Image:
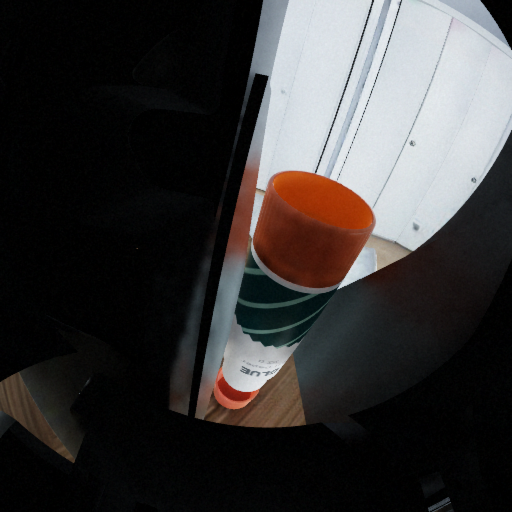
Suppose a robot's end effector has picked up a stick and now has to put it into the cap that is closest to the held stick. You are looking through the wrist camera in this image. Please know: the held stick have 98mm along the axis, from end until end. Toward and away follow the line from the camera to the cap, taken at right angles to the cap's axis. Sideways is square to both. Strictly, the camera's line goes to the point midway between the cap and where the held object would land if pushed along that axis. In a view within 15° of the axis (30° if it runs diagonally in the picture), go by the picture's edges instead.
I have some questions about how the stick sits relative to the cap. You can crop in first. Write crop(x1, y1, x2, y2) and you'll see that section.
crop(170, 220, 360, 410)
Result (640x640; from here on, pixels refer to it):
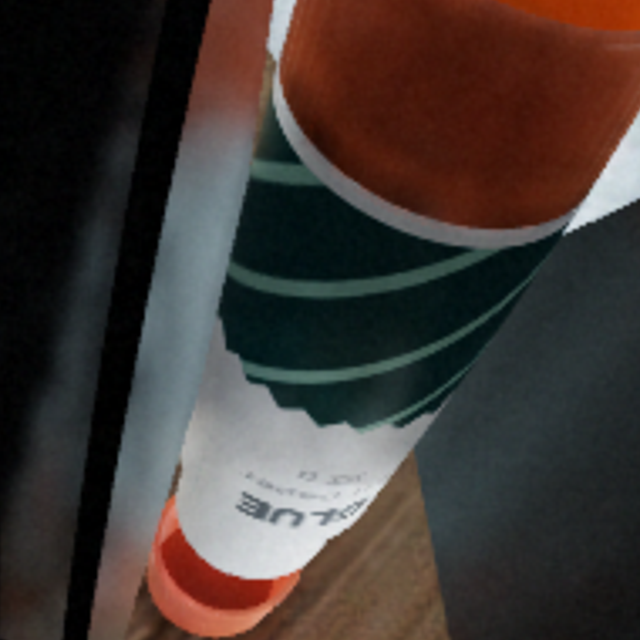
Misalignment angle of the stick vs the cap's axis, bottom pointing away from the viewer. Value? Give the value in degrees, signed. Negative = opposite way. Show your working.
Bottom at (254, 505)
50 mm back along its center line: (342, 326)
If it were straight, that would be at (336, 352)
The difference has a component of 26.7 px away from the viewer
At about 8.24 px/mm, that's 26.7 / 8.24 = 3.2 mm
Its tail end leans asin(3.2 / 50) = 4° that way, so its bottom points toward the viewer
=> -4
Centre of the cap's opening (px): (229, 544)
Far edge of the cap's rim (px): (260, 489)
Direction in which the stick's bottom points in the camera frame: [-0.21, 0.73, 0.65]
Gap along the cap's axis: 23.6 mm
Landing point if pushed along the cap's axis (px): (231, 545)
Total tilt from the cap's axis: 4°
